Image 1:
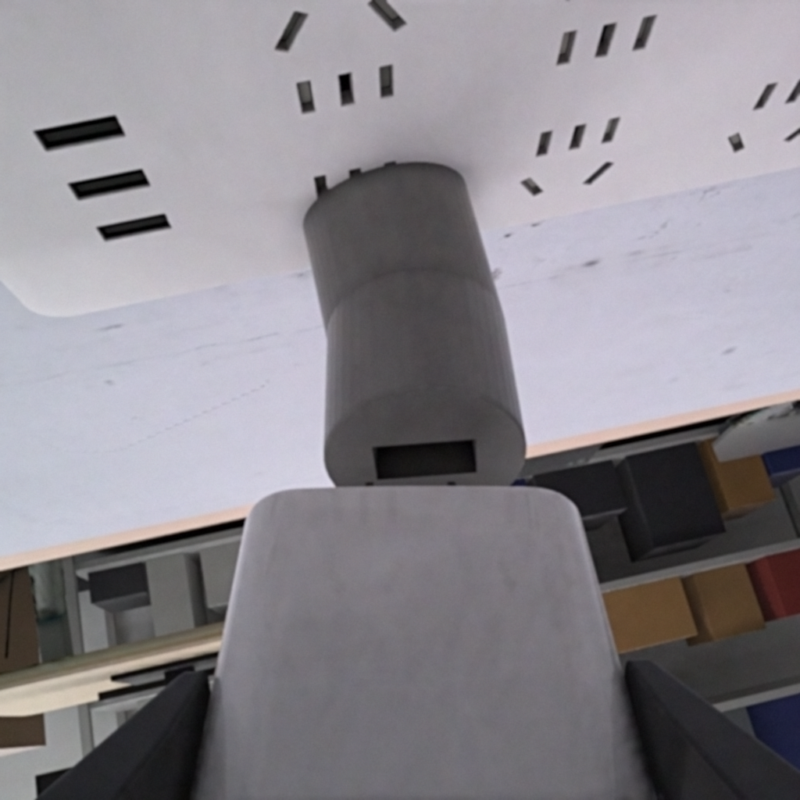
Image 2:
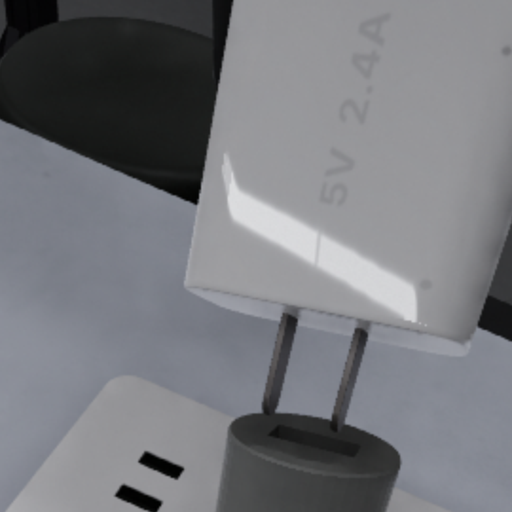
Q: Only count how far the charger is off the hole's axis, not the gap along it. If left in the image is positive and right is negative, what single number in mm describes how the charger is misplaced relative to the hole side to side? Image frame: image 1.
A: +2.8 mm

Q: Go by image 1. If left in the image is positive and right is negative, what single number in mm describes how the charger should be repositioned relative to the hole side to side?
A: -2.8 mm

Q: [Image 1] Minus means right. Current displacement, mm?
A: 2.8 mm

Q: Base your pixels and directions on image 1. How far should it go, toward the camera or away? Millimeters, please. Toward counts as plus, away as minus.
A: +3.2 mm

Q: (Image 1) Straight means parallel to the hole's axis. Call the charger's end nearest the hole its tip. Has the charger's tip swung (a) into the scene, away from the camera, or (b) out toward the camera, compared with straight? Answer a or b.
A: a

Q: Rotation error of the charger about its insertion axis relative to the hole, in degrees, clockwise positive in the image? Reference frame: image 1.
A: +4.6

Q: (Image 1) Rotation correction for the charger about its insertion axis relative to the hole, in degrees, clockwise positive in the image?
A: -4.6

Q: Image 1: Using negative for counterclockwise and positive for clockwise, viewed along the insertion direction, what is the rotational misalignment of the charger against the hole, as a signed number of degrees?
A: +4.6°

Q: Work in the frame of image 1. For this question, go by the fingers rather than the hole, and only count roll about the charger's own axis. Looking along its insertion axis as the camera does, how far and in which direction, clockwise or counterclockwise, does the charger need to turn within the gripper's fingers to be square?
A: It needs to turn 1.8° counterclockwise in the fingers.
